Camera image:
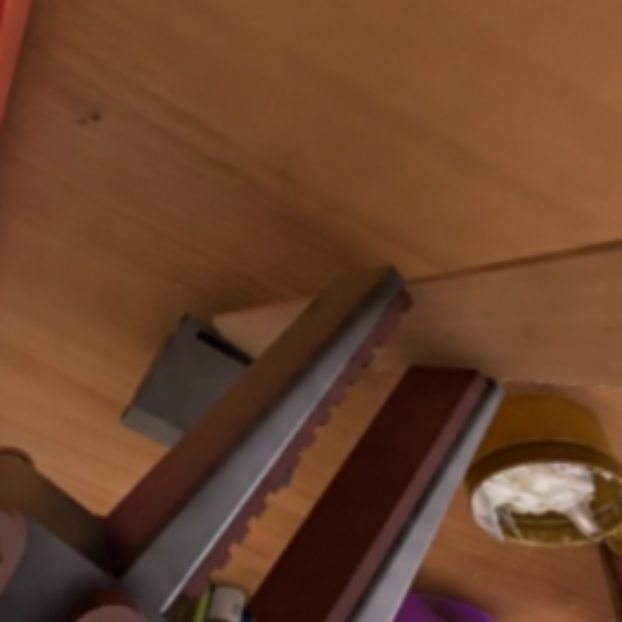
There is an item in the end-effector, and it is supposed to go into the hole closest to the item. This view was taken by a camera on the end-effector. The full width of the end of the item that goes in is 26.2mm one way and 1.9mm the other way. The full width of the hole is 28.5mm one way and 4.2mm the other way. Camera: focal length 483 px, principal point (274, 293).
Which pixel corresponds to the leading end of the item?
(229, 339)

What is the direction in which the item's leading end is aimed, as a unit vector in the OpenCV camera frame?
[-0.42, 0.09, 0.90]

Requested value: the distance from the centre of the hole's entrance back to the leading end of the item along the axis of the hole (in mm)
3.0

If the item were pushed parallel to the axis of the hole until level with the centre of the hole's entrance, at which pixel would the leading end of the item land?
(227, 341)

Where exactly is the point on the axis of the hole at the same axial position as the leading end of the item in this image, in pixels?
(230, 348)

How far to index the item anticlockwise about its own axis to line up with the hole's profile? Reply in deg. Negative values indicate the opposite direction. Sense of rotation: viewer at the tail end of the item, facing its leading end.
9

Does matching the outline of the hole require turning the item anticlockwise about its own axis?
Yes

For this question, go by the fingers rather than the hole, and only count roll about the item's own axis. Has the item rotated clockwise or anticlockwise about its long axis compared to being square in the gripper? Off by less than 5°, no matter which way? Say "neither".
neither

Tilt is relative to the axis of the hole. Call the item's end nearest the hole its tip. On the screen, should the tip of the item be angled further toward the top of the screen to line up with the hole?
No

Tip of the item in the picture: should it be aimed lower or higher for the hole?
lower

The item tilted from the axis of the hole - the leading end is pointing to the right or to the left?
Left

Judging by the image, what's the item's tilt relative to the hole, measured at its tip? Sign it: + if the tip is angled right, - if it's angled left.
-2°

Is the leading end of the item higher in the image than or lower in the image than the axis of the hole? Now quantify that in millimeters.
3.7 mm higher

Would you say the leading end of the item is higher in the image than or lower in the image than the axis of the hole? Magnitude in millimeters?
3.7 mm higher
